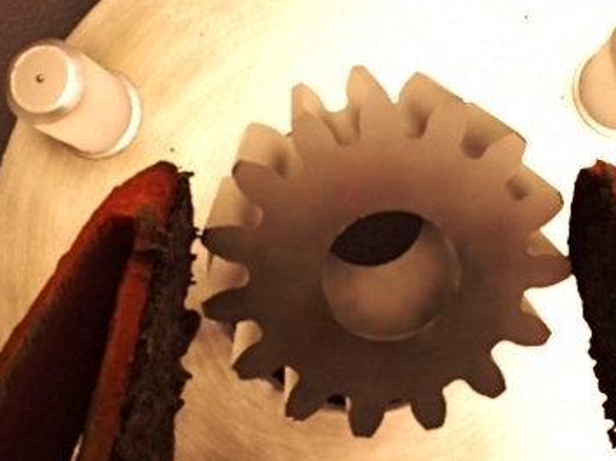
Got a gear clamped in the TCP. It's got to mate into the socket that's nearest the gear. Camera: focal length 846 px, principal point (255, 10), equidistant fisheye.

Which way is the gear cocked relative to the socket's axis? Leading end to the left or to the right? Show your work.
Leading end at (370, 215)
20 mm back along its center line: (385, 261)
If it were straight, that would be at (360, 199)
The difference has a component of 22.5 px to the right
At about 8.63 px/mm, that's 22.5 / 8.63 = 2.6 mm
Its tail end leans asin(2.6 / 20) = 7° that way, so its leading end points to the left
=> Left
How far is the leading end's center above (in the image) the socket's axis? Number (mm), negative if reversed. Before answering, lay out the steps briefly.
Leading end at (370, 215), socket at (358, 263)
Gap along the axis ≈ 24.3 mm
Pushed straight in, it lands at (377, 228)
Its miss has a component of 34.5 px toward the top of the picture
Scale that way ≈ 5.94 px/mm
Offset = 34.5 / 5.94 = 5.8 mm
=> 5.8
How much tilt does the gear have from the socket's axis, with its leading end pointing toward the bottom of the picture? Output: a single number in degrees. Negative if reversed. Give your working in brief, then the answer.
Leading end at (370, 215)
20 mm back along its center line: (385, 261)
If it were straight, that would be at (360, 199)
The difference has a component of 61.8 px toward the bottom of the picture
At about 8.53 px/mm, that's 61.8 / 8.53 = 7.2 mm
Its tail end leans asin(7.2 / 20) = 21° that way, so its leading end points toward the top of the picture
=> -21
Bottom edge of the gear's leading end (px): (367, 353)
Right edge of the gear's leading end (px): (518, 201)
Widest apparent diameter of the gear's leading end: 302 px
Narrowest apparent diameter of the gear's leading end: 285 px
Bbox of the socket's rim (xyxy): [209, 115, 508, 411]
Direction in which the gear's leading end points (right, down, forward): [0.04, -0.03, 1.00]
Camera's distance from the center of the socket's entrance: 14.3 cm
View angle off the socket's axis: 4°
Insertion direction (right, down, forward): [0.18, 0.32, 0.93]
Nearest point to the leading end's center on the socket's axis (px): (346, 257)
